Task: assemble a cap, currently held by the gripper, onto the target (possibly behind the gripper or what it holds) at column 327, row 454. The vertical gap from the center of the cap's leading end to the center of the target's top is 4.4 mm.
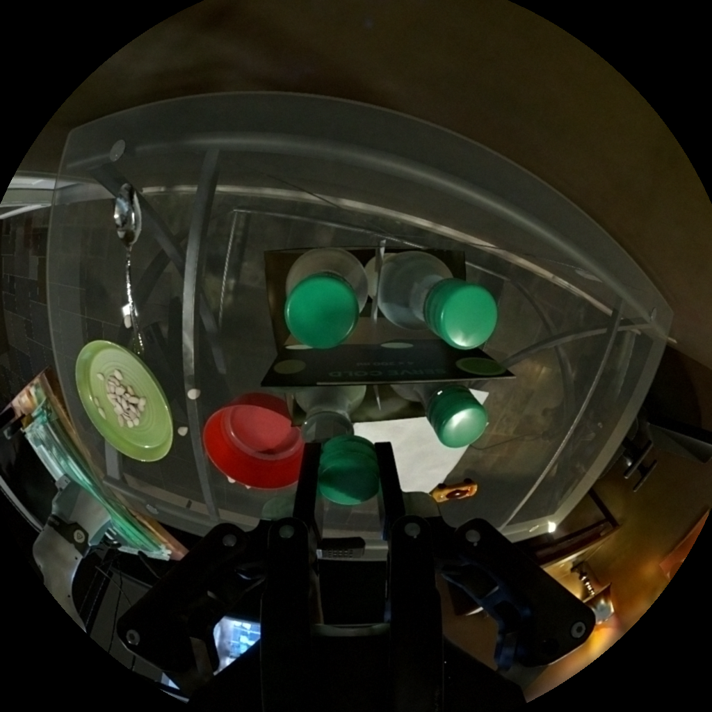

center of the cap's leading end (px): [349, 458]
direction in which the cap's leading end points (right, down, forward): [-0.01, -0.30, 0.95]
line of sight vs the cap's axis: 39.5°
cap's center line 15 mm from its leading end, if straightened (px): [351, 484]
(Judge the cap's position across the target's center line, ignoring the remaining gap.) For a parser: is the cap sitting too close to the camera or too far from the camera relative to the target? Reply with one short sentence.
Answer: It is too close to the camera.
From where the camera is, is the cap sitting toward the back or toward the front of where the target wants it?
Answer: front
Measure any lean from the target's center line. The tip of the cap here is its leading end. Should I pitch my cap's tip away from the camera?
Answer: No.
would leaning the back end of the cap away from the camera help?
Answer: yes
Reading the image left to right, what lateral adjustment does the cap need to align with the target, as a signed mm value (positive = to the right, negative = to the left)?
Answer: -9.6 mm
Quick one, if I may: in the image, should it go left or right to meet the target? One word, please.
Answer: left
